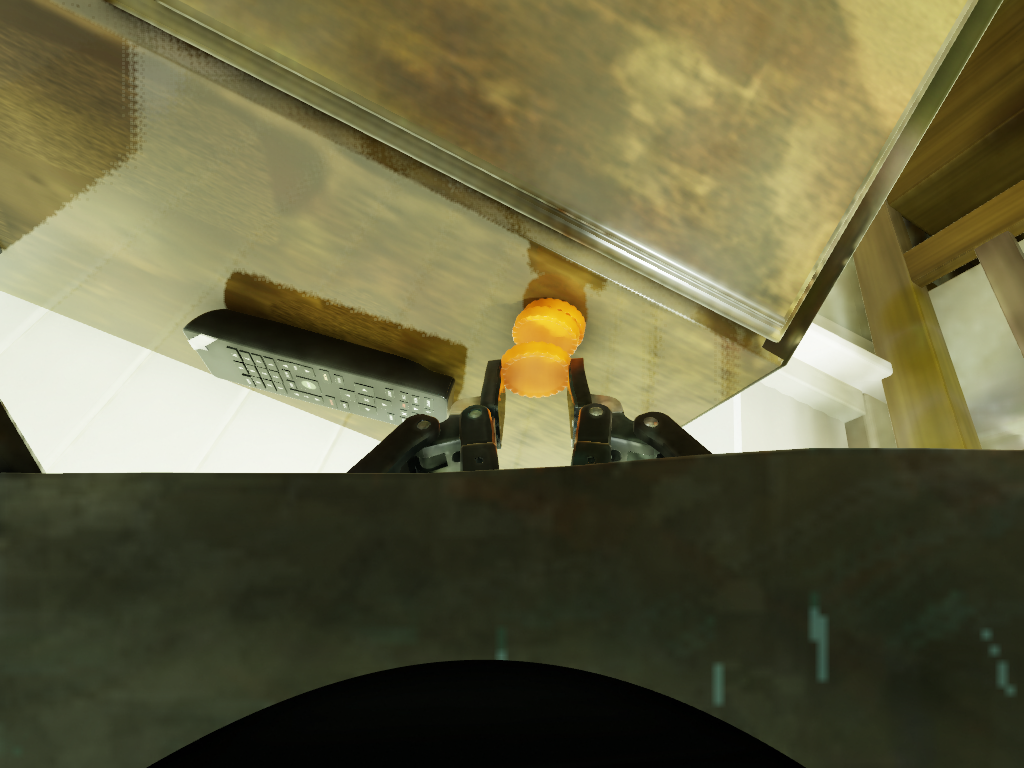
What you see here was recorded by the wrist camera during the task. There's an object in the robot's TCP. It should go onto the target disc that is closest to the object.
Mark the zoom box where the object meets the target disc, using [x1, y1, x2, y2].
[450, 250, 610, 410]
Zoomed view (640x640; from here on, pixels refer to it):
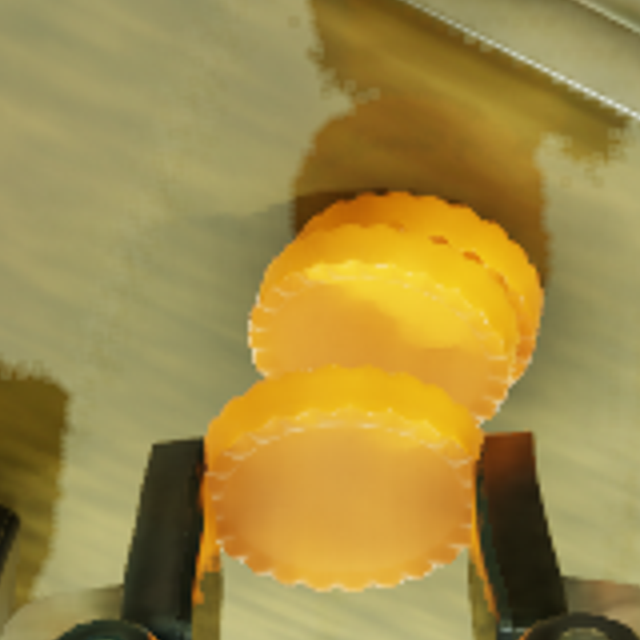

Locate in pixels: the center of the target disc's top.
[377, 360]

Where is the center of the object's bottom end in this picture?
[343, 459]

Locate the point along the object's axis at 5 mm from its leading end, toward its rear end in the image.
[343, 494]

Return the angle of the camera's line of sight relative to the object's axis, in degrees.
50

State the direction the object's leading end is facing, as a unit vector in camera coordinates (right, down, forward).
[0.03, -0.79, 0.61]

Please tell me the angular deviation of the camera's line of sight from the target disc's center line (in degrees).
50

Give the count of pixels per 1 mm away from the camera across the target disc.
5.5

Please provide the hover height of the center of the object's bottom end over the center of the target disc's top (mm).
18.8

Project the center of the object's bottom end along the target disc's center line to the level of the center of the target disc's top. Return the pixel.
[377, 336]

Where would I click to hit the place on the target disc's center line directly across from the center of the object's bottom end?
[343, 482]

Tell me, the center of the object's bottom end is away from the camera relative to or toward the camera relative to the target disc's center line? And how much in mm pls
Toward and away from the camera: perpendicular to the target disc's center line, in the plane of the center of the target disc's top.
4.2 mm toward

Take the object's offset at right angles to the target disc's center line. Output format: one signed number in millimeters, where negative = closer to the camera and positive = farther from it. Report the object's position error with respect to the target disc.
-4.2

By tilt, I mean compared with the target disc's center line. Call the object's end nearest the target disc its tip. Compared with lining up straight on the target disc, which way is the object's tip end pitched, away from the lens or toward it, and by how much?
Away from the lens, 4°

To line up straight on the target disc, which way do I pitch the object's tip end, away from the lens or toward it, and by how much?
Toward the lens, 4°

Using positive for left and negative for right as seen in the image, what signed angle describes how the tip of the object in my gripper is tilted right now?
12°

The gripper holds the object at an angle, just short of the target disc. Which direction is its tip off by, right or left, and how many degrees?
Left, 12 degrees

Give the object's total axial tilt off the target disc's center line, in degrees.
13
